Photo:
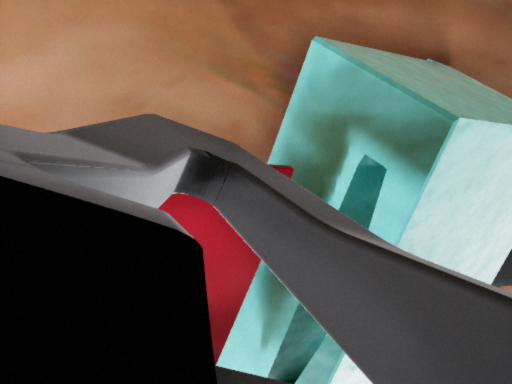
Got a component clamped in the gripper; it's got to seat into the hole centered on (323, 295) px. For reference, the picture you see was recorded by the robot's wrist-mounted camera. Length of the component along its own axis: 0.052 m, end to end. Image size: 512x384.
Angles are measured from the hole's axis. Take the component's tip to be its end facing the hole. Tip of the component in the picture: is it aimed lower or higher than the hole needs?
lower
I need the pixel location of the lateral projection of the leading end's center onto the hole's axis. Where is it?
(278, 301)
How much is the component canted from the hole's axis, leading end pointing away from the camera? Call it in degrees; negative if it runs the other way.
-11
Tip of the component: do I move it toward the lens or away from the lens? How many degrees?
Away from the lens, 11°
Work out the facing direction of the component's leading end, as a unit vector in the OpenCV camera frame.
[0.89, 0.19, 0.41]
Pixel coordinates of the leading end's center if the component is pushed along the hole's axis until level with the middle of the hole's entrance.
(295, 279)
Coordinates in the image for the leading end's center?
(251, 283)
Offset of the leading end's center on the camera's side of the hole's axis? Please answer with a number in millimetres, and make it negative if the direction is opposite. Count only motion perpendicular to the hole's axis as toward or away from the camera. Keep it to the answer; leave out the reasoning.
-6.4
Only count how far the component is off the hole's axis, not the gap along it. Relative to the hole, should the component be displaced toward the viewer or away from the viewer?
Toward the viewer
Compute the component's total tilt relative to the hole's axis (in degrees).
16
